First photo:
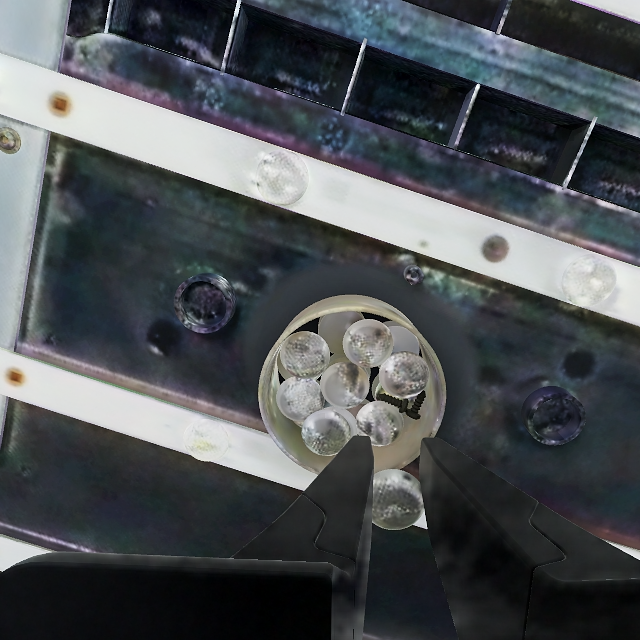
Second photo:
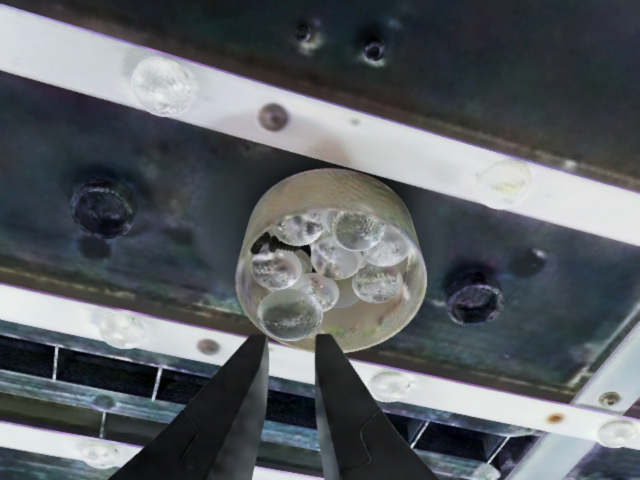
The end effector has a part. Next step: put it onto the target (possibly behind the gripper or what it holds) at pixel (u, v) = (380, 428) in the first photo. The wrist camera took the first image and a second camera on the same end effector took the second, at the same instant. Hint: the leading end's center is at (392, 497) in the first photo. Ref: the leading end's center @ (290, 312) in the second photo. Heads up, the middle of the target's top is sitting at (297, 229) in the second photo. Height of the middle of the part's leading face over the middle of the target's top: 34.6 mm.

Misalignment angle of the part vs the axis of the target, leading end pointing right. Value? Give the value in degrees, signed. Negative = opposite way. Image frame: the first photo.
1
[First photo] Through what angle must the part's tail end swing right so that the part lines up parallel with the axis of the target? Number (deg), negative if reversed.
1
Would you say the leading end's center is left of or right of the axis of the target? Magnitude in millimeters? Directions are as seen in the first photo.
0 mm
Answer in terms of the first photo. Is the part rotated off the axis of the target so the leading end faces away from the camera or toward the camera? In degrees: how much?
away, 2°
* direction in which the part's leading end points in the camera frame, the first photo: [0.07, -0.22, 0.97]
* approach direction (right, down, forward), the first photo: [0.05, -0.25, 0.97]
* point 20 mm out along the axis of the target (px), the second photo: (294, 274)
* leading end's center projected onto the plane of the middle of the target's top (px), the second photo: (295, 229)
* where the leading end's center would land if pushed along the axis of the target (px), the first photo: (381, 429)
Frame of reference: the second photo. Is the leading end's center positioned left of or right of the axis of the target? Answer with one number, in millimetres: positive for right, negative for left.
-1
